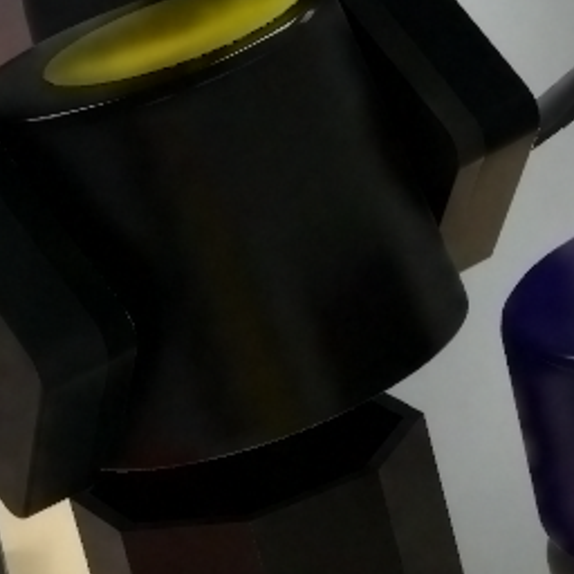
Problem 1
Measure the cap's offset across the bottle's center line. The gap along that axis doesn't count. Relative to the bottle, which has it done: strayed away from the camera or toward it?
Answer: away
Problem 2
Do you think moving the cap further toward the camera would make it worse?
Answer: No
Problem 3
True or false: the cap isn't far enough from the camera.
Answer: False
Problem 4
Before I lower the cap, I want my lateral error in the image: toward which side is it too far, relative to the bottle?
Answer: The right.
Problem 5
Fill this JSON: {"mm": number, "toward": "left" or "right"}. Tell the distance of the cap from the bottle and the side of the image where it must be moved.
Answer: {"mm": 3, "toward": "left"}
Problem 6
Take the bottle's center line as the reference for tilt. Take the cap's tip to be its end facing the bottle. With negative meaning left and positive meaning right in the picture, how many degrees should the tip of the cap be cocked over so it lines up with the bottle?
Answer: -5°
